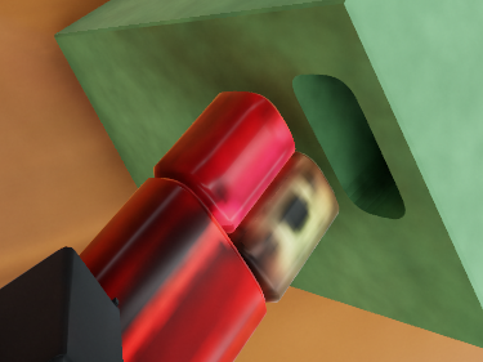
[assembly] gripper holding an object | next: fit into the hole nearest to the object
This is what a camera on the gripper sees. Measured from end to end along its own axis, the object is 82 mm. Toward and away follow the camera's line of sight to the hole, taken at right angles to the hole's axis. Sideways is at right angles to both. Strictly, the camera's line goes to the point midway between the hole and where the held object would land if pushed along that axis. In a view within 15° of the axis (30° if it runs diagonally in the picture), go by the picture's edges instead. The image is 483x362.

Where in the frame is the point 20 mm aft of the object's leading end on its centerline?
[192, 268]

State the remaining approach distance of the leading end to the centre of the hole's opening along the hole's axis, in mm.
5.4 mm

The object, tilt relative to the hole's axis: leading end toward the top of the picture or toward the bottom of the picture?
up

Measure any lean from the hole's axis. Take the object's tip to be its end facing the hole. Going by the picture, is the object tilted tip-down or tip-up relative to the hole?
tip-up

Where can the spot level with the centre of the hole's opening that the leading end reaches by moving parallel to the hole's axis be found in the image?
[312, 123]

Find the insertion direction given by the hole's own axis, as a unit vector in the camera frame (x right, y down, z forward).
[0.69, -0.47, 0.55]

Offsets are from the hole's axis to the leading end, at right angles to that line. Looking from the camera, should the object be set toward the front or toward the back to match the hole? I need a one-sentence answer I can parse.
It should be set toward the front.

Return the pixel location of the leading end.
[285, 146]

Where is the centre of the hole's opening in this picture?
[348, 147]

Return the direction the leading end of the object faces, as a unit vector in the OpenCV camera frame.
[0.57, -0.57, 0.59]
